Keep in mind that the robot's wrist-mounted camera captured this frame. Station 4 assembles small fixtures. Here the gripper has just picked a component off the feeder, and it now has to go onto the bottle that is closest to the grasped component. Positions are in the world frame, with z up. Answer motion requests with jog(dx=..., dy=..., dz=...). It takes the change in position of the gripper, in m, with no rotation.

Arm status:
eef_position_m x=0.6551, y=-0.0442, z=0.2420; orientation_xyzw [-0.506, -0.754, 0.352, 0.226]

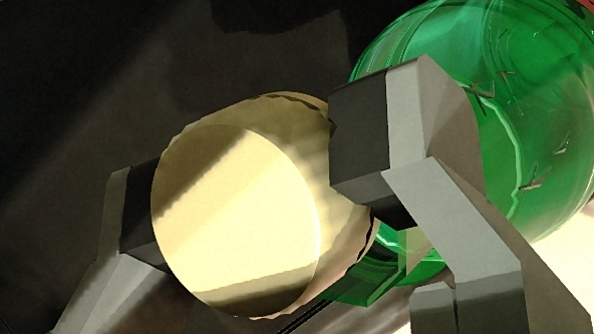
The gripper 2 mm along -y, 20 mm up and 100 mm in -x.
jog(dx=-0.1000, dy=-0.0020, dz=0.0200)
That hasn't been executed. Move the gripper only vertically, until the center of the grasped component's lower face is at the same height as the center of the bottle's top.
jog(dx=0.0000, dy=0.0000, dz=-0.0098)
